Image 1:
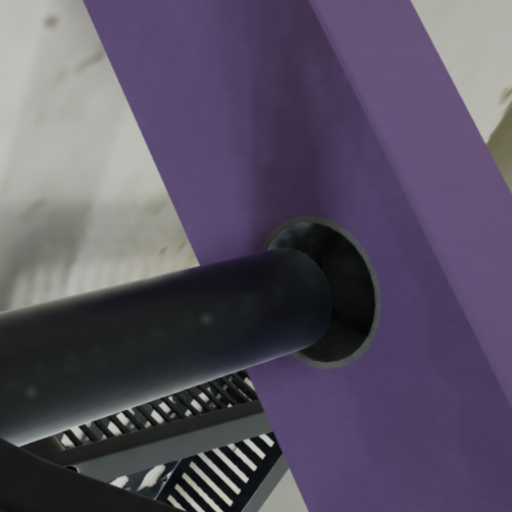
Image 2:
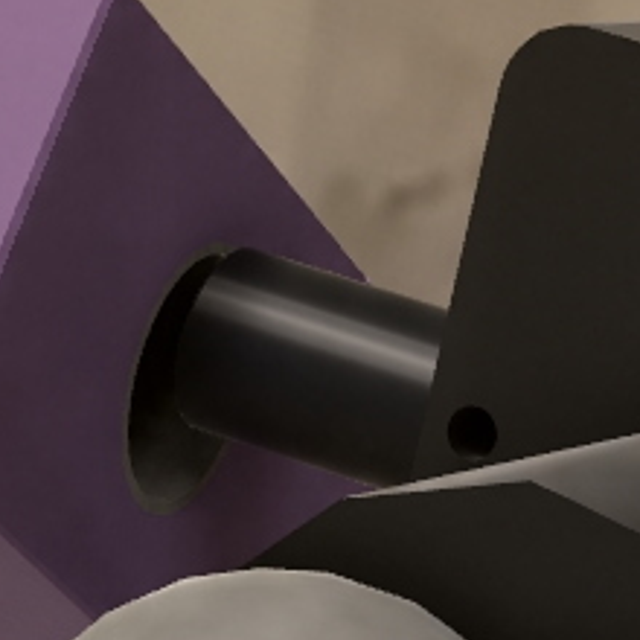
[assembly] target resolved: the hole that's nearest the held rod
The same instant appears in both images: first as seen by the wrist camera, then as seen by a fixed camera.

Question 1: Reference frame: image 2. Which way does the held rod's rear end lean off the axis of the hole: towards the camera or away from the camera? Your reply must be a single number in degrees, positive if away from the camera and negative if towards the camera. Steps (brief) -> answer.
Leading end at [222, 337]
10 mm back along its center line: [317, 368]
If it were straight, that would be at [319, 363]
The difference has a component of 0.8 px towards the camera
At about 4.47 px/mm, that's 0.8 / 4.47 = 0.2 mm
Its rear end leans asin(0.2 / 10) = 1° that way, so its leading end points away from the camera
=> -1

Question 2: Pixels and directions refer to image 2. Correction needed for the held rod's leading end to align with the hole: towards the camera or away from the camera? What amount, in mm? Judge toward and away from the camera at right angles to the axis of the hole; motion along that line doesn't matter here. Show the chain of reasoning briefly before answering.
Image 2: leading end at [222, 337], hole at [191, 378]
Image 1: leading end at [288, 298], hole at [314, 292]
Let g be the gap along the axis, d the offset away from image 2's camera, and s the offset downward in image 2
s ≈ -4.3 mm
In image 2 it looks 1.8 mm out along the axis: 0.91 g + 0.42 d = 1.8
In image 1 it looks -0.4 mm across the axis (down is positive): -0.91 d - 0.42 s = -0.4
Solving: g = 0.9 mm, d = 2.4 mm
=> 2.4 mm towards

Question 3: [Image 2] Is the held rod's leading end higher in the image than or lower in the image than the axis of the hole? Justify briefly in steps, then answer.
Leading end at [222, 337], hole at [191, 378]
Gap along the axis ≈ 0.8 mm
Pushed straight in, it lands at [214, 335]
Its miss has a component of 47.6 px up in the image
Scale that way ≈ 10.98 px/mm
Offset = 47.6 / 10.98 = 4.3 mm
=> higher

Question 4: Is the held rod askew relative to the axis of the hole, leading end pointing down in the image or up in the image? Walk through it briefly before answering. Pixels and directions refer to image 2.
Leading end at [222, 337]
10 mm back along its center line: [317, 368]
If it were straight, that would be at [319, 363]
The difference has a component of 5.1 px down in the image
At about 11.03 px/mm, that's 5.1 / 11.03 = 0.5 mm
Its rear end leans asin(0.5 / 10) = 3° that way, so its leading end points up in the image
=> up
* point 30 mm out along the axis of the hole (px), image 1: [187, 330]
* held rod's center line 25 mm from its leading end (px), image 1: [189, 326]
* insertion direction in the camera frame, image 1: [0.76, -0.16, 0.63]
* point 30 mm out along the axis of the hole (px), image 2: [486, 457]
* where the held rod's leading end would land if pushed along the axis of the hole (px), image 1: [292, 297]

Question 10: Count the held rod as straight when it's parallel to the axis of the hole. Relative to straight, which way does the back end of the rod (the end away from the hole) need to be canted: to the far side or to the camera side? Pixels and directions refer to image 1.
Far side

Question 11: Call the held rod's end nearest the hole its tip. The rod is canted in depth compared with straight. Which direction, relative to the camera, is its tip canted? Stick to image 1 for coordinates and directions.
Away from the camera
